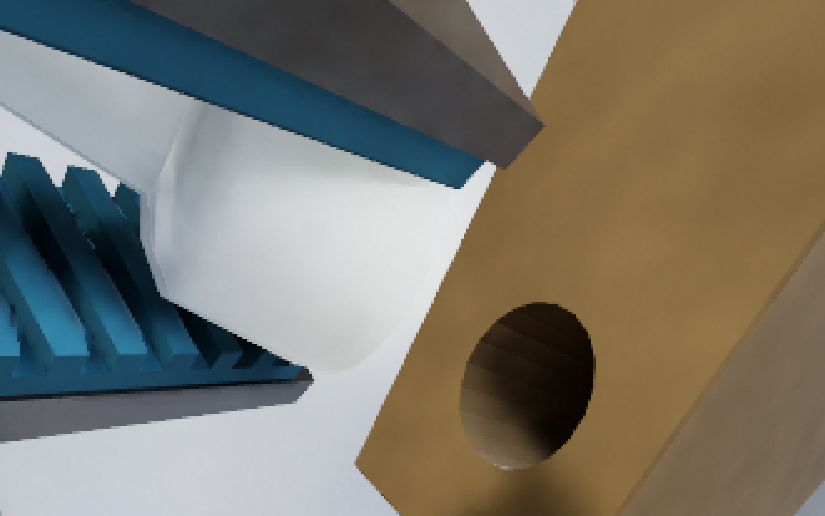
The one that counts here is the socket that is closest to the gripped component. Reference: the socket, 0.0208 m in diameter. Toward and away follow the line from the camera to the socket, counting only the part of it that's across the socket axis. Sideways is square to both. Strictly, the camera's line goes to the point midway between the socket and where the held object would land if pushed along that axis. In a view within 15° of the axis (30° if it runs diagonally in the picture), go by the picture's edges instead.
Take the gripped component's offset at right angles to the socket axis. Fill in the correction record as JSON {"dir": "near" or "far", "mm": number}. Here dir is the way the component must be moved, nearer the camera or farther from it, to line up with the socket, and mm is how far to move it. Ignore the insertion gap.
{"dir": "far", "mm": 7}
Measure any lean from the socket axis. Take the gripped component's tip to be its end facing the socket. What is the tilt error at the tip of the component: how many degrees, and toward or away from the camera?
9° toward the camera
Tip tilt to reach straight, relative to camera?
9° away from the camera.
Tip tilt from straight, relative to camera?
9° toward the camera.
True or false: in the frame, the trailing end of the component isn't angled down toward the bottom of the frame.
True
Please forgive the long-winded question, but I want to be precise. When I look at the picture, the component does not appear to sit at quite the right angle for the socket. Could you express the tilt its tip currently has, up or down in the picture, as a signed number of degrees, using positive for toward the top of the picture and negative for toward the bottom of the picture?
-7°
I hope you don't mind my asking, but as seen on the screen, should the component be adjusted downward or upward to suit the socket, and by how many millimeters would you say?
Downward, 5 mm
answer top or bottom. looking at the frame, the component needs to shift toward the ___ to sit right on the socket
bottom
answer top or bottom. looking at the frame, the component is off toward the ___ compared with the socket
top
